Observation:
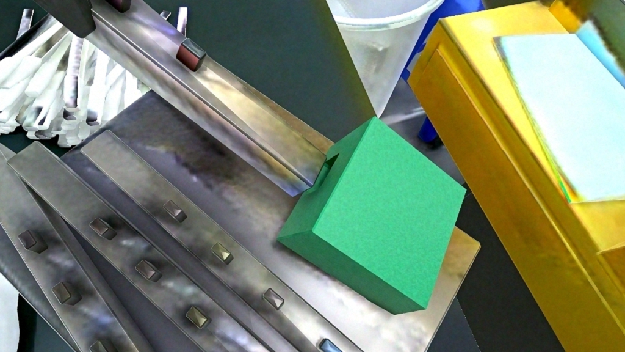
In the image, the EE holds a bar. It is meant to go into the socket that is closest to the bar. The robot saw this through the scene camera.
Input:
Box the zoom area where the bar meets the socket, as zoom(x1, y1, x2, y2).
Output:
zoom(170, 10, 390, 230)
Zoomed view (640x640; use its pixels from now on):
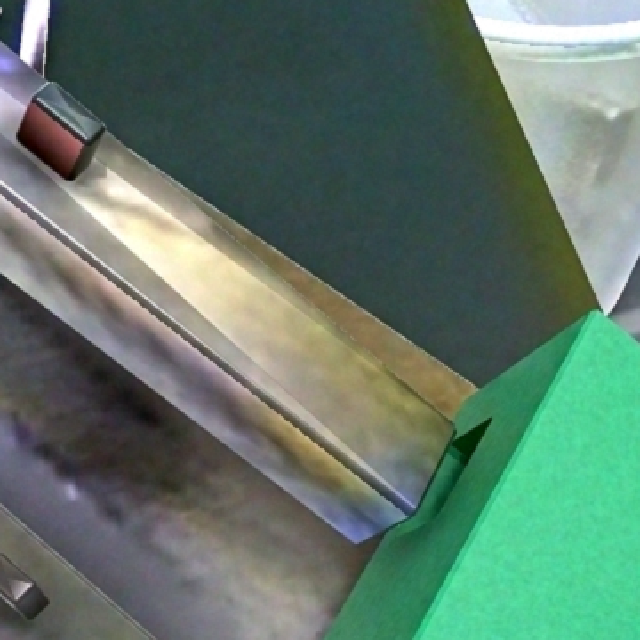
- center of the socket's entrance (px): (441, 478)
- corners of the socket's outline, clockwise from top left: (446, 445), (495, 414), (436, 518), (390, 540)
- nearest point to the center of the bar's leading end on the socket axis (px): (422, 464)
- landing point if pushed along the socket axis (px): (430, 502)

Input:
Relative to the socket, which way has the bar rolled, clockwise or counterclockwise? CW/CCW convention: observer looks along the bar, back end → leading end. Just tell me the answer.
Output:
counterclockwise

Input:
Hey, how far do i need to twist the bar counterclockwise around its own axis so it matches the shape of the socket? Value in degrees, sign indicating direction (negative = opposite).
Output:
-11

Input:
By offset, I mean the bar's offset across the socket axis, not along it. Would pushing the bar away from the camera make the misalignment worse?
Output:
No

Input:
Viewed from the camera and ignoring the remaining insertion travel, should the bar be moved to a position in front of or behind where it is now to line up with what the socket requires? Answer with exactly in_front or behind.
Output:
behind

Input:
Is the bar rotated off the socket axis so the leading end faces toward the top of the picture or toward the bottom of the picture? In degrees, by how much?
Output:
down, 3°

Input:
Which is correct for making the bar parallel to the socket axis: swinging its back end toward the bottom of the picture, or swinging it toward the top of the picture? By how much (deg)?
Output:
down, 3°

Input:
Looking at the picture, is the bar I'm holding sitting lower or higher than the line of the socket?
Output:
lower
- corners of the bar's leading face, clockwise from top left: (403, 462), (463, 425), (417, 518), (357, 550)
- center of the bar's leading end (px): (410, 488)

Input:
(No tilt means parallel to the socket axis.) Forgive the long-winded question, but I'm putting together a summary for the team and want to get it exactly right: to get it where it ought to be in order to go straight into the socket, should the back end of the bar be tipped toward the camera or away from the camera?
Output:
Away

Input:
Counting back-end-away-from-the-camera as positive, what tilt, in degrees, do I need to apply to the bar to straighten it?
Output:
5 degrees
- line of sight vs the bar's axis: 73°
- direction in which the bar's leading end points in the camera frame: [0.75, 0.60, 0.29]
